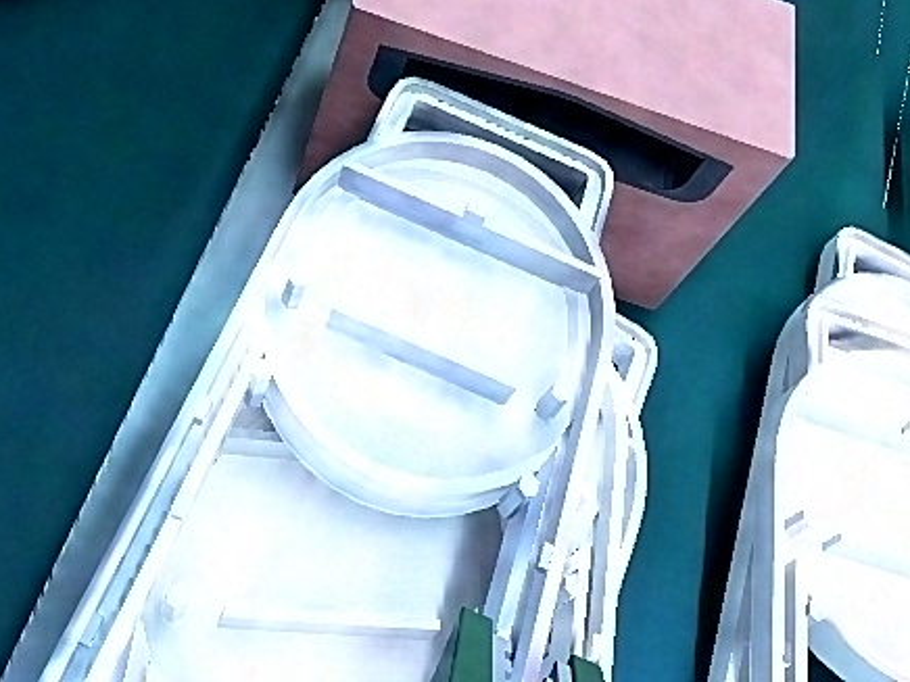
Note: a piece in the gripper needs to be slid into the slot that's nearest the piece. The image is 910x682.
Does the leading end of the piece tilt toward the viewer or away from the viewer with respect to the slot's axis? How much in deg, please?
away, 1°

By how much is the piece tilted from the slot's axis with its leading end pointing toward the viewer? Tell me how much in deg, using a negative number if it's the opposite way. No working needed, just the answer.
-1

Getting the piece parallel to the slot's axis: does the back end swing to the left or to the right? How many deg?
right, 6°
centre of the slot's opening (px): (549,124)
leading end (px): (503,129)
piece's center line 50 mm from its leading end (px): (419,357)
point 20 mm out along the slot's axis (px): (532,208)
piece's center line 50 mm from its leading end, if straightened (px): (446,367)
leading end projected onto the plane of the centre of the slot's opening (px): (506,117)
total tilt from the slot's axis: 6°
